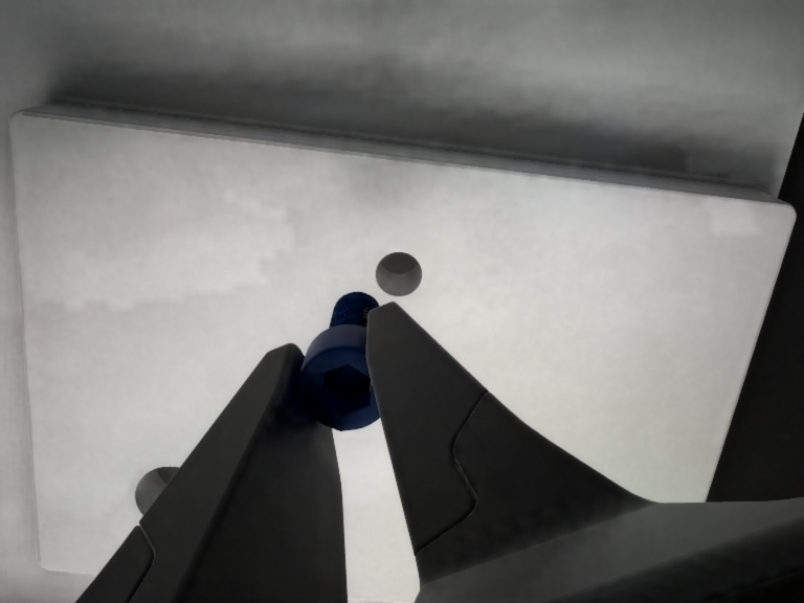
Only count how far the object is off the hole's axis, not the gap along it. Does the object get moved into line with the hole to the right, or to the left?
right
